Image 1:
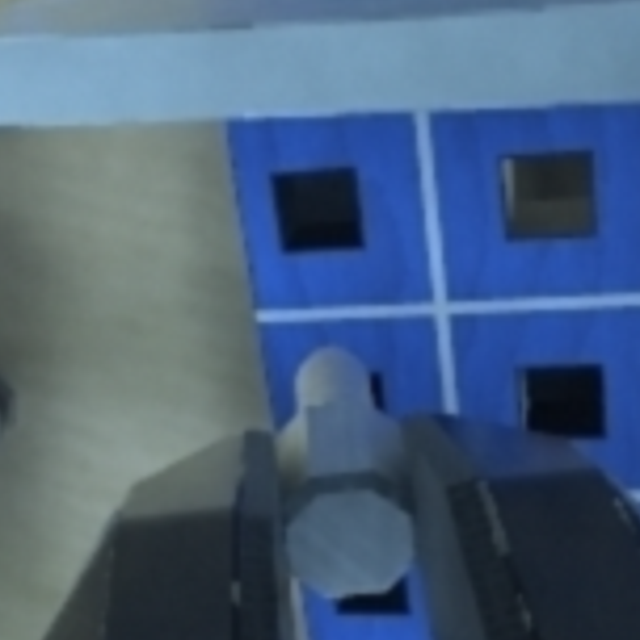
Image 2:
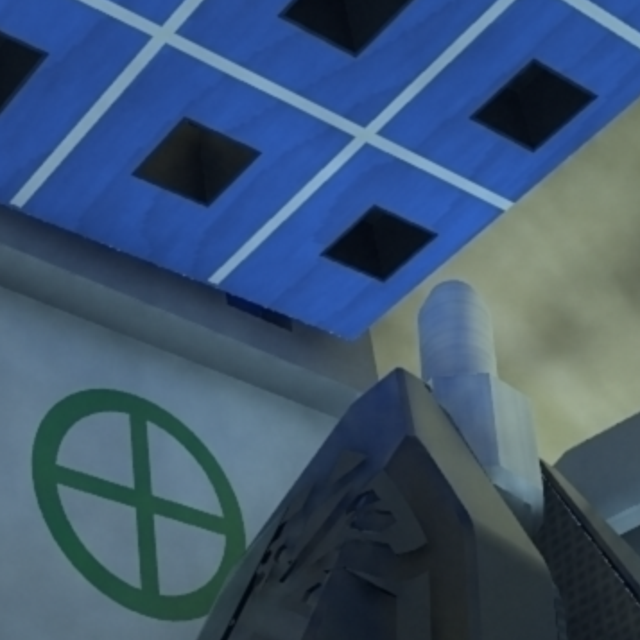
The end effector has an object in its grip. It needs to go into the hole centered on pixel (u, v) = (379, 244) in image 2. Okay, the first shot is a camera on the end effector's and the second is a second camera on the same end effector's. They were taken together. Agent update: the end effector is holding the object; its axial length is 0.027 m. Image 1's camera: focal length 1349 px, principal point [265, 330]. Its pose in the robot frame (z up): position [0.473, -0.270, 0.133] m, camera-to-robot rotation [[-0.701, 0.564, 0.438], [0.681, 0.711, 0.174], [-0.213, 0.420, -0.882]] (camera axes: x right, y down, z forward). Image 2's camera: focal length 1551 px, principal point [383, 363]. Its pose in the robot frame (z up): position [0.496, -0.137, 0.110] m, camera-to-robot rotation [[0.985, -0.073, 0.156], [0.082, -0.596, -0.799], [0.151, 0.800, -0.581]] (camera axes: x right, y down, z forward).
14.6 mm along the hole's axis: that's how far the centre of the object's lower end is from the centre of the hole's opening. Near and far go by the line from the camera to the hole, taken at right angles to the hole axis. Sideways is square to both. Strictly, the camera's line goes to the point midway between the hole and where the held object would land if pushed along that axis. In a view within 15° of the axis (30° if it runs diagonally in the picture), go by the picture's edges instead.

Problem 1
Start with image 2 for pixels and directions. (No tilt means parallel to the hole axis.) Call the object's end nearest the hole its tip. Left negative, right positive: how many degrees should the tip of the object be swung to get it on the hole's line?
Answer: -5.3°

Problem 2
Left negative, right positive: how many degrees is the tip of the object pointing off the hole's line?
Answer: 5.3°

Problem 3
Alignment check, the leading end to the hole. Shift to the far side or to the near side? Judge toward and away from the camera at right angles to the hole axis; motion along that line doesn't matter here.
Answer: far side

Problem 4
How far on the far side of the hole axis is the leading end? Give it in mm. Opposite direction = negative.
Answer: -8.3

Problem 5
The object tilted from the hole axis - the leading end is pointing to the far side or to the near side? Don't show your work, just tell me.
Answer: far side

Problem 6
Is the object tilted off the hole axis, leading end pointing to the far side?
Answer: yes

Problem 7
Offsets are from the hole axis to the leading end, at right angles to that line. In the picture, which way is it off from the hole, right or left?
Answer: right

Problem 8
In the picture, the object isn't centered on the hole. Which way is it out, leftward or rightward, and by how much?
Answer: Rightward, 5.7 mm
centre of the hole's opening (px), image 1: [317, 211]
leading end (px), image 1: [330, 365]
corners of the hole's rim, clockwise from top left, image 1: [273, 176], [352, 170], [362, 246], [284, 250]
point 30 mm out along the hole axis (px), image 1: [249, 342]
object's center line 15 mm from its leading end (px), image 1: [340, 454]
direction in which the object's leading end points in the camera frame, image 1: [-0.01, -0.46, 0.89]
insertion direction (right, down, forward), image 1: [0.21, -0.42, 0.88]
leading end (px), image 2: [452, 296]
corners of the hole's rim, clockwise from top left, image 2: [323, 254], [374, 207], [434, 235], [383, 279]
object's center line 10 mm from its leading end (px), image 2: [459, 373]
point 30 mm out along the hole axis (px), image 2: [430, 502]
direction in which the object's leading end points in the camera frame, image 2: [-0.03, -0.68, 0.73]
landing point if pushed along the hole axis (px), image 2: [424, 177]
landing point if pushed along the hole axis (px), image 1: [355, 301]

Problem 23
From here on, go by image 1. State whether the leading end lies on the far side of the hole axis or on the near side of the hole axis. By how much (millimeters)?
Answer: far side, 7.2 mm
